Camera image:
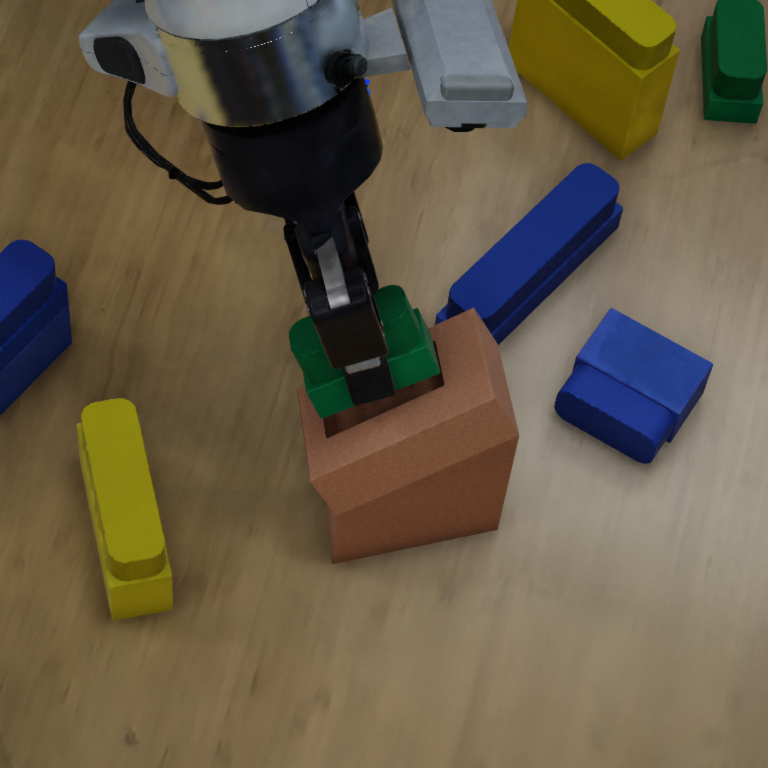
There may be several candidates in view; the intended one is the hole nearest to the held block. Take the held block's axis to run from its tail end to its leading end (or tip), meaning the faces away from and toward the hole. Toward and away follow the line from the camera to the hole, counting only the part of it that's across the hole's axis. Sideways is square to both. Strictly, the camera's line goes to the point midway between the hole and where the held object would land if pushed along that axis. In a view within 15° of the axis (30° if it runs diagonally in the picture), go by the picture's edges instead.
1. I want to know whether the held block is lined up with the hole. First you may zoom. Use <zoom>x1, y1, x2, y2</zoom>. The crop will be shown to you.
<zoom>260, 300, 480, 520</zoom>
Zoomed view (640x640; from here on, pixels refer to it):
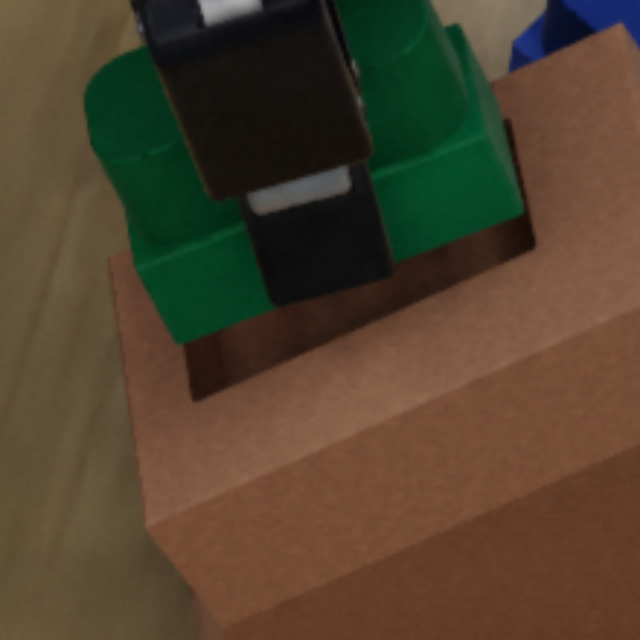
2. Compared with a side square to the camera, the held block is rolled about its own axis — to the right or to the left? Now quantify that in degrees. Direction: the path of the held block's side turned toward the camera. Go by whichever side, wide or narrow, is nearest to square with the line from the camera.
Left, 10°
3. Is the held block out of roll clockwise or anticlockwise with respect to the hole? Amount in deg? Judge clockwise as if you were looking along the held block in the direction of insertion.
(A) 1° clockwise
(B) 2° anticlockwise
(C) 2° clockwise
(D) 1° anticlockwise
B
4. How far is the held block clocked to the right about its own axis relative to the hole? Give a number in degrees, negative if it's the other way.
2
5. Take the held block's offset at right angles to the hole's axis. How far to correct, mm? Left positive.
1.8 mm
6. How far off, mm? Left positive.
-1.8 mm
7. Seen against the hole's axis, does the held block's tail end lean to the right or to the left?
Right
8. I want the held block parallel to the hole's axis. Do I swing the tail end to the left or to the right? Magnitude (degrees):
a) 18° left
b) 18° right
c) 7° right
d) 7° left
d
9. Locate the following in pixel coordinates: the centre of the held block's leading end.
(337, 222)
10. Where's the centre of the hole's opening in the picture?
(351, 259)
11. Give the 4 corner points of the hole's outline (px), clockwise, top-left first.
(172, 270), (509, 116), (537, 248), (192, 404)
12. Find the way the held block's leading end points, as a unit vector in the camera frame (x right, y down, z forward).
[0.35, 0.69, 0.63]
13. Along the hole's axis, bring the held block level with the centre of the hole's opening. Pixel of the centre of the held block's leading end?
(360, 254)
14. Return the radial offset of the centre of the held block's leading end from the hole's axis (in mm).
1.8 mm
